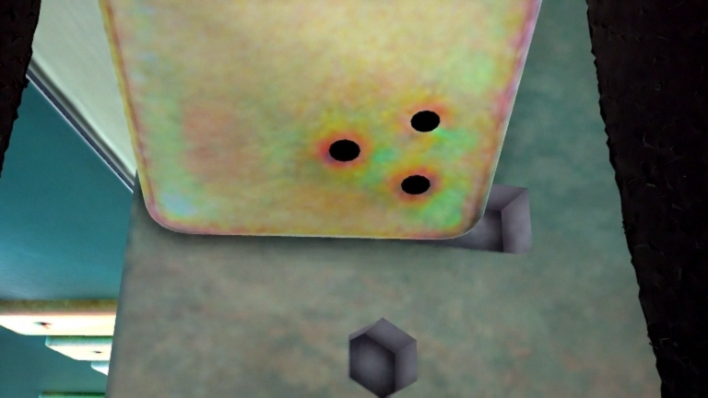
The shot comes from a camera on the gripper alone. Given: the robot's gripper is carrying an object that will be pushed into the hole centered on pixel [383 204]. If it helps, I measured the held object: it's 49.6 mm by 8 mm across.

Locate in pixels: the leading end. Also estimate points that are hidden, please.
(316, 221)
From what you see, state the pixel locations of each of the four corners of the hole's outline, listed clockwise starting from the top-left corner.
(225, 150), (527, 188), (533, 255), (218, 223)
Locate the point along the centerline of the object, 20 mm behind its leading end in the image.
(318, 126)
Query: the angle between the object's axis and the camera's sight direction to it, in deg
39.6
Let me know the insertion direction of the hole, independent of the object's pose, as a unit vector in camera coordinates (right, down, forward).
[-0.25, 0.37, 0.90]
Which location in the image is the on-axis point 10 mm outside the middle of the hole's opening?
(401, 181)
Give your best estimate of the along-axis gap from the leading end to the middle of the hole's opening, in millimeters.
7.1
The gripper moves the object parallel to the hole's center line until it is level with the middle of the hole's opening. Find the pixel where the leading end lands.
(307, 236)
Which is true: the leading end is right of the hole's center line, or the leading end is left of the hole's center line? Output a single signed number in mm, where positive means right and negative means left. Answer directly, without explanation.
-13.0
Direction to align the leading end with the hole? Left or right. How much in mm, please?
13.0 mm right
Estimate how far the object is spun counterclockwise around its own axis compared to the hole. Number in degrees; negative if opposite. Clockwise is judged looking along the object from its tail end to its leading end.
-1.3
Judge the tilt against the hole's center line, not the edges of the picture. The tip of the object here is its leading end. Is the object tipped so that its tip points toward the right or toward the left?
Its tip points toward the right.
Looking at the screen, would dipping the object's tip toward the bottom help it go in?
No
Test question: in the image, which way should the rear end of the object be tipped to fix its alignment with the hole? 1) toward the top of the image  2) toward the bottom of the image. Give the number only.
2
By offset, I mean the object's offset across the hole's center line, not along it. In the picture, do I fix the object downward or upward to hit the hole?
Fix it upward in the picture.
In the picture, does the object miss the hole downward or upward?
It misses downward in the picture.
